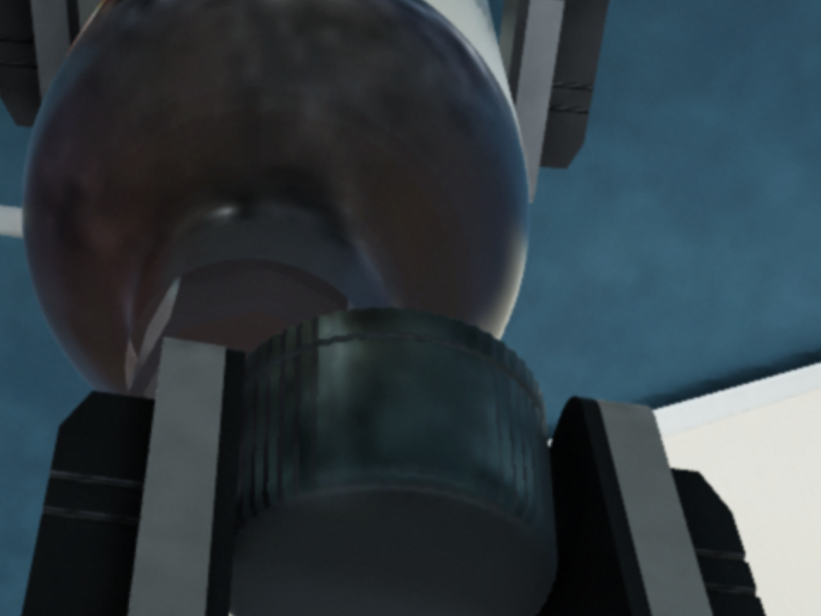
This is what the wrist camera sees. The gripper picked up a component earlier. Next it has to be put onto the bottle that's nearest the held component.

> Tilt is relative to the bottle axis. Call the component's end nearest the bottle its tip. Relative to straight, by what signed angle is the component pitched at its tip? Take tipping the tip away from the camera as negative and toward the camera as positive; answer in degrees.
+21°
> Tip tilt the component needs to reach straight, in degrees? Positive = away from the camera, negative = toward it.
+21°
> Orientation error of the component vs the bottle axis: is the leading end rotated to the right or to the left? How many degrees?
left, 3°
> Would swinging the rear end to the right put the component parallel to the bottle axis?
no
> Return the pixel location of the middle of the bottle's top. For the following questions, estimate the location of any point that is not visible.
(249, 406)
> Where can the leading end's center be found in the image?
(383, 419)
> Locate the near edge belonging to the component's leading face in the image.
(405, 305)
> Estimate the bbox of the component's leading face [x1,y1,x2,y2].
[221, 305, 545, 517]
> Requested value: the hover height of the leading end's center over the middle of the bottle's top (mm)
15.6 mm
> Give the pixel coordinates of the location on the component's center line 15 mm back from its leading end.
(386, 551)
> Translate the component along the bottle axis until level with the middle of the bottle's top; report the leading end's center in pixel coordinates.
(385, 346)
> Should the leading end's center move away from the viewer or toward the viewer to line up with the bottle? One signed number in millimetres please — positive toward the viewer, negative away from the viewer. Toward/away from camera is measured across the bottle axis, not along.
-8.4
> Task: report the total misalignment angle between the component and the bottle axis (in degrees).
21°
